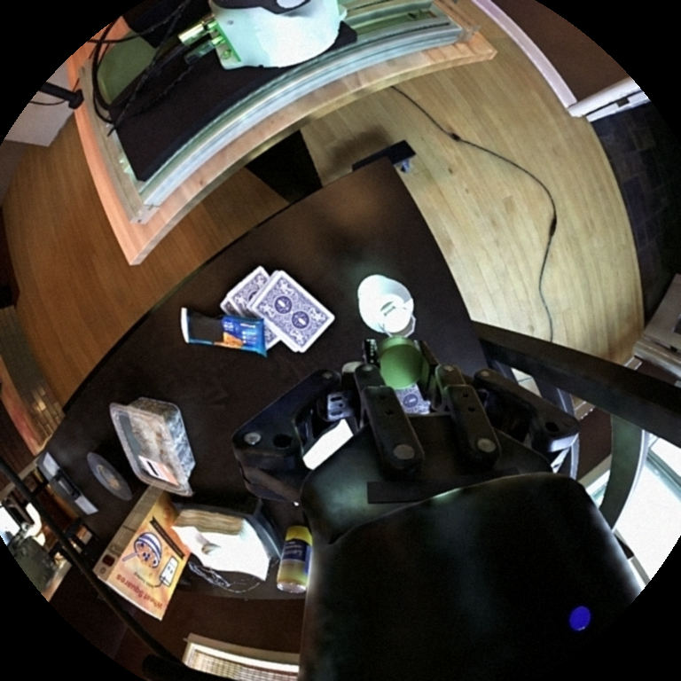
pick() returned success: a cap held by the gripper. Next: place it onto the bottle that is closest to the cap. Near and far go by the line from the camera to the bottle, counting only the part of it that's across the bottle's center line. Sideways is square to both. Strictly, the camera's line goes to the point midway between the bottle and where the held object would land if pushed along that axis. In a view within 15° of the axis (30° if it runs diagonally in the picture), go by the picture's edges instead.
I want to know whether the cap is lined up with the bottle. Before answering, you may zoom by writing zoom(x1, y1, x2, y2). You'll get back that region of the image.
zoom(320, 280, 450, 410)
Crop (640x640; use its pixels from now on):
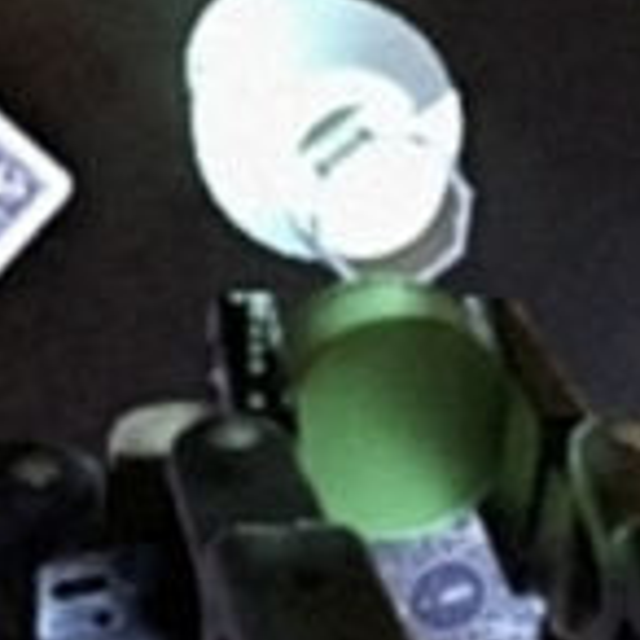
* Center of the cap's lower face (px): (375, 383)
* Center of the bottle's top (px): (393, 216)
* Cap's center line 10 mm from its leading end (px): (390, 414)
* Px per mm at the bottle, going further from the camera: 7.1
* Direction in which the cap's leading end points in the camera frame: [0.03, -0.29, 0.96]
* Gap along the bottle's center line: 24 mm
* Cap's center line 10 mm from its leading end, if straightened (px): (389, 415)
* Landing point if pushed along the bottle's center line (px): (348, 322)

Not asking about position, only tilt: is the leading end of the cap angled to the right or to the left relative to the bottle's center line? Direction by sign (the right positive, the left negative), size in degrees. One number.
-0.5

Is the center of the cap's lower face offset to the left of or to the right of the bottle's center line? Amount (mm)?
Left, 13 mm

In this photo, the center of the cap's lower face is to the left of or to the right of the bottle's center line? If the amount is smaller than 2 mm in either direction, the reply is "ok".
Left

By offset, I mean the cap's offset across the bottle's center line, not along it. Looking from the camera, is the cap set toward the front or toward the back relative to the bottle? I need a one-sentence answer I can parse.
It is set toward the back.

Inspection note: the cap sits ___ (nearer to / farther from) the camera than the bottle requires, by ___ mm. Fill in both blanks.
Farther from, 10 mm
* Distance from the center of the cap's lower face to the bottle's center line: 16 mm
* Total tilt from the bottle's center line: 0.5°
